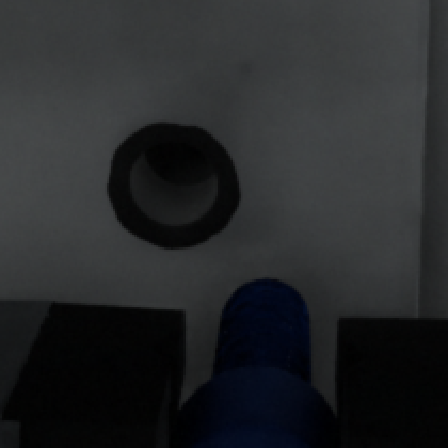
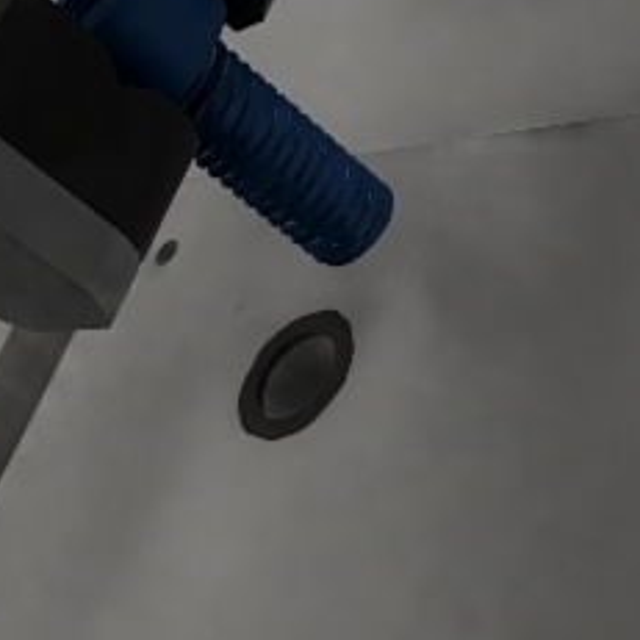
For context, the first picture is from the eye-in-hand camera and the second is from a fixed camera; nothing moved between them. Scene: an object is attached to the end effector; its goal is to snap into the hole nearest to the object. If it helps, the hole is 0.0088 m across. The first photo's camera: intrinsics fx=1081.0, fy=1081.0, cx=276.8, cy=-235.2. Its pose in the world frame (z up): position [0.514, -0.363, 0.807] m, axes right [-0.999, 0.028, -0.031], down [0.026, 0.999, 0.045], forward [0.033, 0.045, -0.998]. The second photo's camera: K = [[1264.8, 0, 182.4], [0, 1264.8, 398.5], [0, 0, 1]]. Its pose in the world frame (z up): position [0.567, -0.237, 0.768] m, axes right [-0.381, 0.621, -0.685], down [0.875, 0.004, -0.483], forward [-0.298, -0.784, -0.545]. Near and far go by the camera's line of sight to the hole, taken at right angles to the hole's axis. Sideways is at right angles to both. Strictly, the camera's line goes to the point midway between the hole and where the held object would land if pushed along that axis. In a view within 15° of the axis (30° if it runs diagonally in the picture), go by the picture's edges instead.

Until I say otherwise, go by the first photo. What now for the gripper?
Swing the object's back end 5.0° to the far side, pivoting on its leading end. Shift the object 10.8 mm left and 7.3 mm to the near side. Then slide it straight in.
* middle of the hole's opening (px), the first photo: (173, 186)
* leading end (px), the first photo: (265, 320)
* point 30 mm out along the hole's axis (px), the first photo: (118, 371)
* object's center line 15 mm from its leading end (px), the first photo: (259, 412)
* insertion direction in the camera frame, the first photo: [0.03, -0.05, 1.00]
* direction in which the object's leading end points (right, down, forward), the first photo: [0.02, 0.04, 1.00]
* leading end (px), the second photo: (355, 226)
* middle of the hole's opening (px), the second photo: (294, 374)
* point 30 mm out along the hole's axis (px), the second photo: (35, 173)
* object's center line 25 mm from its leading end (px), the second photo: (118, 29)
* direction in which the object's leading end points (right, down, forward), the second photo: [0.73, 0.49, 0.47]
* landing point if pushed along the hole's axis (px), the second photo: (411, 277)
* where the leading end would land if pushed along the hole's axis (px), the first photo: (268, 277)

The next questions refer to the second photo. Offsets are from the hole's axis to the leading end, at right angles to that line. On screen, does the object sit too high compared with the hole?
Yes
